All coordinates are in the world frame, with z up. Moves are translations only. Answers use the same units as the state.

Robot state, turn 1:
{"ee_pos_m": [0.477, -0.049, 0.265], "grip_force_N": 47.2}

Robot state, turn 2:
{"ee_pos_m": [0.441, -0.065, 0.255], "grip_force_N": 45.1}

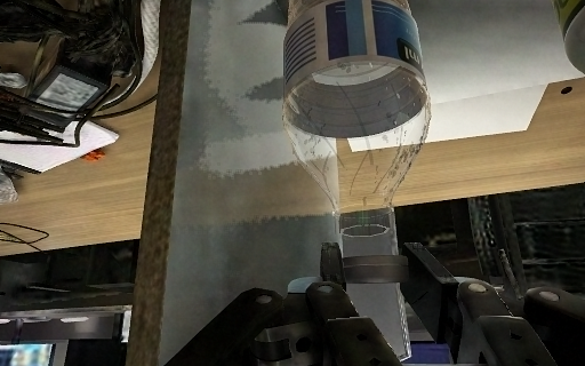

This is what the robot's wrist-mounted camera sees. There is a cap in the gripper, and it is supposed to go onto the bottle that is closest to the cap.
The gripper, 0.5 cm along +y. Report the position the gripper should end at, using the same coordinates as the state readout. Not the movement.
[0.441, -0.060, 0.255]
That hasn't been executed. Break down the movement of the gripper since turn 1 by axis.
[-0.036, -0.016, -0.010]
